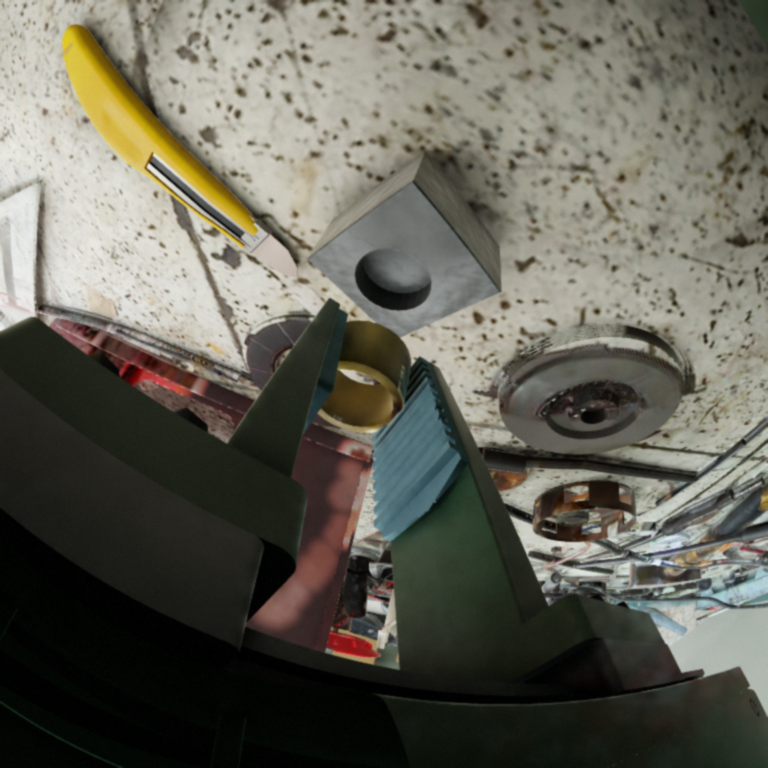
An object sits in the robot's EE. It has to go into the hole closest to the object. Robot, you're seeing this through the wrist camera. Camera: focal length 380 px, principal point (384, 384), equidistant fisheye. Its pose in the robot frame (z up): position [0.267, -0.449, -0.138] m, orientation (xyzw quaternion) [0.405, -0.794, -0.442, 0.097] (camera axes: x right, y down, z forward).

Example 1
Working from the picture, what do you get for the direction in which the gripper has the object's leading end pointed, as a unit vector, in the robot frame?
[-0.10, 0.13, -0.99]

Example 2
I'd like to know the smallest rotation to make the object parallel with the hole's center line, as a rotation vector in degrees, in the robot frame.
[-8, -6, 0]

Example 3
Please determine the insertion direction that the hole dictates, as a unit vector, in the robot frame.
[0.00, 0.00, -1.00]

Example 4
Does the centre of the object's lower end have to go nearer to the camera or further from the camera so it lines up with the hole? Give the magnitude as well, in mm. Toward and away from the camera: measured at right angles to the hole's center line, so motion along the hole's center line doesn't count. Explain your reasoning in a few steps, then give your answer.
Leading end at (366, 358), hole at (392, 281)
Gap along the axis ≈ 36.6 mm
Pushed straight in, it lands at (391, 281)
Its miss has a component of 0.8 px further from the camera
Scale that way ≈ 2.2 px/mm
Offset = 0.8 / 2.2 = 0.4 mm
=> 0.4 mm nearer

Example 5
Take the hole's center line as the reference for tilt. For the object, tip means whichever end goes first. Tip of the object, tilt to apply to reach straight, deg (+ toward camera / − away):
9°

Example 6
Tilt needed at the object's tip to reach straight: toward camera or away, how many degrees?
Toward, 9°
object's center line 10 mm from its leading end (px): (358, 381)
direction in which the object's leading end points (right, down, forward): [0.17, -0.68, 0.71]
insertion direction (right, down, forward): [0.20, -0.78, 0.59]
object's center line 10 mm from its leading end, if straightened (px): (357, 385)
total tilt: 9 deg
